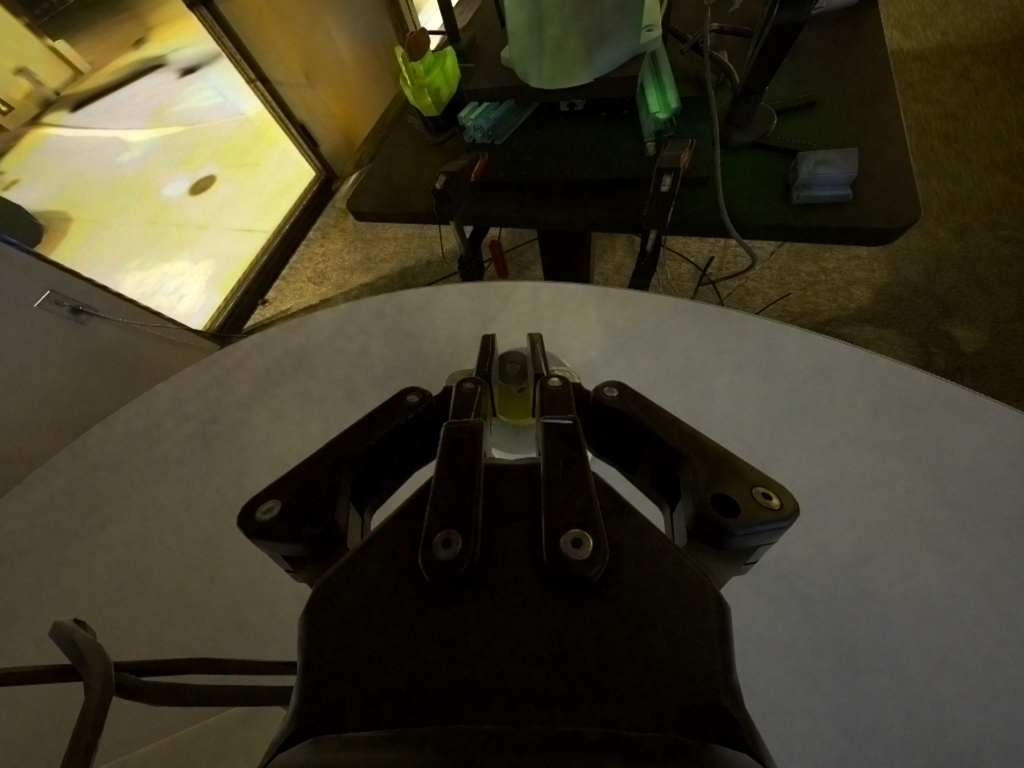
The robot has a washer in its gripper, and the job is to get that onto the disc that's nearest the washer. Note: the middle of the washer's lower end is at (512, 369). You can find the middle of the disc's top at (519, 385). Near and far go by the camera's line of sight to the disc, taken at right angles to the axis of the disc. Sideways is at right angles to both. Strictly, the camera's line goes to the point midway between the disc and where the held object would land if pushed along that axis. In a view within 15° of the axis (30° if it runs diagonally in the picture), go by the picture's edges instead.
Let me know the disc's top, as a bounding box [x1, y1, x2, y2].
[485, 355, 554, 419]
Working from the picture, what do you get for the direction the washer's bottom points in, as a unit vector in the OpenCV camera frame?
[0.02, 0.34, 0.94]
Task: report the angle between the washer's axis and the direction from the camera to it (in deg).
23
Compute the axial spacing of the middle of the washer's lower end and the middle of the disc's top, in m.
0.0072
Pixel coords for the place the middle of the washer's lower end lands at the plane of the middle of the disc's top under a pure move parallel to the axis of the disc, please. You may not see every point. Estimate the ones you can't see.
(515, 375)
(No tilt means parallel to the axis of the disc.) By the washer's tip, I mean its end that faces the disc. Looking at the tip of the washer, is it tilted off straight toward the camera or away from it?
Away
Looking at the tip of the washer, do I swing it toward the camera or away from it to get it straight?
Toward
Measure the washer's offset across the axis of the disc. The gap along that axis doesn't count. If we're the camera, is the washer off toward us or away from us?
away from us
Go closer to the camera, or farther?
Closer.
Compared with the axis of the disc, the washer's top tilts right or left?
Right
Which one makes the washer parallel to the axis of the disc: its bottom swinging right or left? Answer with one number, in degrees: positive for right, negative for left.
9
